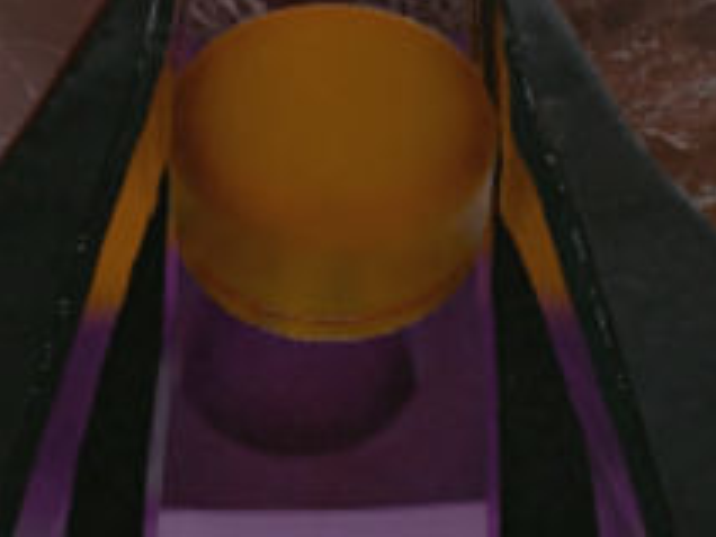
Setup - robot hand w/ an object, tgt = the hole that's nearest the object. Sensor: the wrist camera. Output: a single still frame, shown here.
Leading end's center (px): [329, 215]
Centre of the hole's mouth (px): [297, 349]
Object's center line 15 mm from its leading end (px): [332, 122]
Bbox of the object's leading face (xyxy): [175, 107, 482, 342]
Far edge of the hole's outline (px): [298, 253]
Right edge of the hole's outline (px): [422, 347]
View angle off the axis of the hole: 27°
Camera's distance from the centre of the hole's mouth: 14.4 cm
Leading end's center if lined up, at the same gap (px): [294, 188]

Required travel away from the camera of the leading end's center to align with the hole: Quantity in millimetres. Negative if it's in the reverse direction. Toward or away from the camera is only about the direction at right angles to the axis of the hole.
3.5

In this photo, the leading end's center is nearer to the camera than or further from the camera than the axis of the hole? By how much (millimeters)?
Nearer, 3.5 mm

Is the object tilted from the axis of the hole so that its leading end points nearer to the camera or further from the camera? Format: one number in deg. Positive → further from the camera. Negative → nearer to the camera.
-1

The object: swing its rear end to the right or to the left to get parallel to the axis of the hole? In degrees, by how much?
0°
